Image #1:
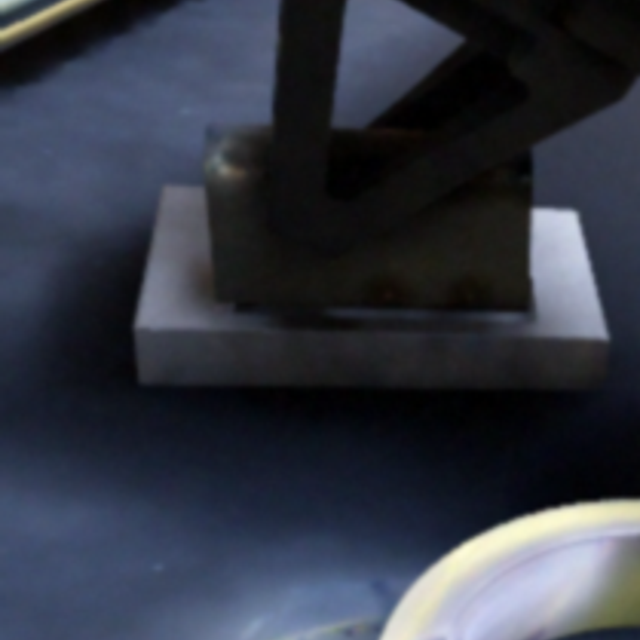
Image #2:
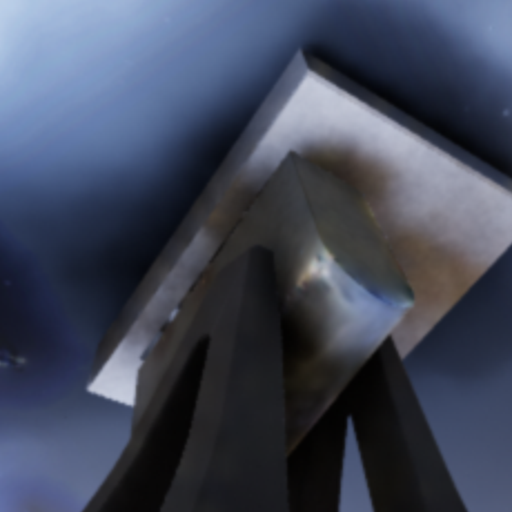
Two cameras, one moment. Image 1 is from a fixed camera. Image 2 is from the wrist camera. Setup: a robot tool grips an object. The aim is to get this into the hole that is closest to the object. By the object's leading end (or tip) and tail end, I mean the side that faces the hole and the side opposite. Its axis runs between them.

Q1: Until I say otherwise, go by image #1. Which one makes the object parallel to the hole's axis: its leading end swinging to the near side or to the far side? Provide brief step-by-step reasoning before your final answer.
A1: Leading end at (379, 284)
30 mm back along its center line: (376, 158)
If it were straight, that would be at (381, 162)
The difference has a component of 3.8 px to the far side
At about 2.08 px/mm, that's 3.8 / 2.08 = 1.8 mm
Its tail end leans asin(1.8 / 30) = 3° that way, so its leading end points to the near side
So: far side
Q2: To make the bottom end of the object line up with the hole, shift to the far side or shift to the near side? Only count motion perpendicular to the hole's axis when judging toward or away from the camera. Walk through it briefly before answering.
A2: Image #1: leading end at (379, 284), hole at (387, 293)
Image #2: leading end at (247, 284), hole at (249, 282)
Let g be the gap along the axis, d the offset away from image #1's camera, and s the offset to the right in image #1
s ≈ -1.7 mm
In image #1 it looks 1.9 mm out along the axis: 0.86 g + 0.51 d = 1.9
In image #2 it looks -0.4 mm across the axis (right is positive): 0.82 d - 0.58 s = -0.4
Solving: g = 3.2 mm, d = -1.7 mm
So: far side
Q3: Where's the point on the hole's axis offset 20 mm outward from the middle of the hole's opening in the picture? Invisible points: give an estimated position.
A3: (388, 214)
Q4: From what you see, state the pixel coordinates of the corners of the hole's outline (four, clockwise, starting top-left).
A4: (228, 263), (532, 276), (541, 323), (222, 313)
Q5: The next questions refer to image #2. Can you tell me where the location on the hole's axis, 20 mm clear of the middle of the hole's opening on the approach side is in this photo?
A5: (252, 356)
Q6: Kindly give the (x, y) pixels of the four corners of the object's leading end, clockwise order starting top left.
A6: (288, 150), (368, 190), (213, 393), (136, 370)
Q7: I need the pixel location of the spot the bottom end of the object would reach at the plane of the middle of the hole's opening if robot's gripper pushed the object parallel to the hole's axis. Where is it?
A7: (247, 273)
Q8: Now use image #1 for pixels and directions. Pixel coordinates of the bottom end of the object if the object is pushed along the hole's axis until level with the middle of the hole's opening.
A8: (379, 297)
